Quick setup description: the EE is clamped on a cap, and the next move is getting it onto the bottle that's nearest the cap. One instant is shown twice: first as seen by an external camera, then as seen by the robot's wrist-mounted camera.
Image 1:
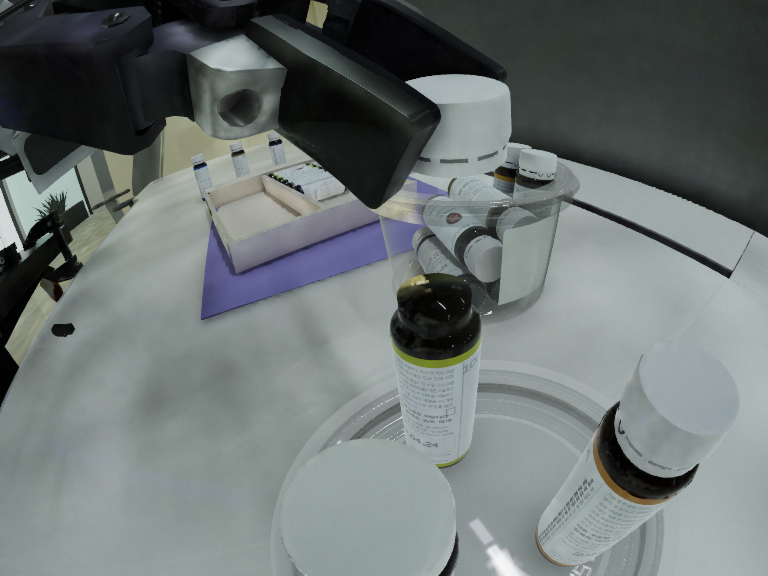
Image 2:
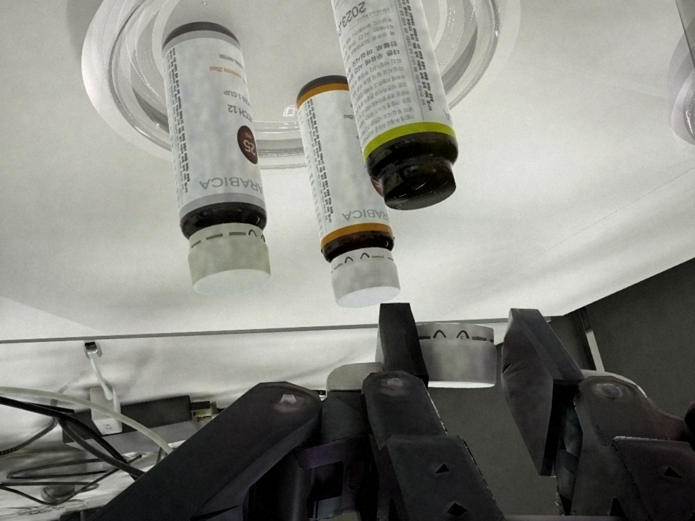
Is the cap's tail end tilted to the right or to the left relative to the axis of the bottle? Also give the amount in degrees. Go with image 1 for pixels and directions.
0°

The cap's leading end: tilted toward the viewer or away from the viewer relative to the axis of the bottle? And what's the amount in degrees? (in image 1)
Away, 13°

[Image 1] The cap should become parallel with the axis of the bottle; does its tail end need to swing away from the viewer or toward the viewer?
Away

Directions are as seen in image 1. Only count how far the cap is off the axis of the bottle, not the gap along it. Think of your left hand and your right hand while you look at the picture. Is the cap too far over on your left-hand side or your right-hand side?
It's too far over on the right-hand side.

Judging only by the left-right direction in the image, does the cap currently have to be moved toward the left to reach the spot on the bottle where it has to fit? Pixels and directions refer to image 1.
Yes

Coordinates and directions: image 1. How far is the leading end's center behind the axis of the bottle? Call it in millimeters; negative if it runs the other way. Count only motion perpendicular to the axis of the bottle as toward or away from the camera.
-2.2
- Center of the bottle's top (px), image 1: (434, 292)
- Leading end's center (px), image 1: (453, 153)
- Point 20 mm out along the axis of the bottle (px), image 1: (429, 214)
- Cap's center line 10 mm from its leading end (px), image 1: (449, 104)
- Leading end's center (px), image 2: (450, 328)
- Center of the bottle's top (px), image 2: (420, 194)
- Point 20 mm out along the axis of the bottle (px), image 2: (437, 269)
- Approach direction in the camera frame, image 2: [-0.18, -0.93, 0.33]
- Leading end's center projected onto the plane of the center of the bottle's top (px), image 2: (421, 203)
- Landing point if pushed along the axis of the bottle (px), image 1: (457, 297)

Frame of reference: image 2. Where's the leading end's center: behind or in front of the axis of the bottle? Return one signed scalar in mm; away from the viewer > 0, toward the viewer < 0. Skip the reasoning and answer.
6.0

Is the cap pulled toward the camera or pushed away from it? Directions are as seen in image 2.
pushed

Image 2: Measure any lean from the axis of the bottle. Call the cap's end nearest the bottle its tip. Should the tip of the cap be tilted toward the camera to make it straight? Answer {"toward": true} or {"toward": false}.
{"toward": false}

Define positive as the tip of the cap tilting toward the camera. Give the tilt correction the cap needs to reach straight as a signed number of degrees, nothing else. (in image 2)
-4
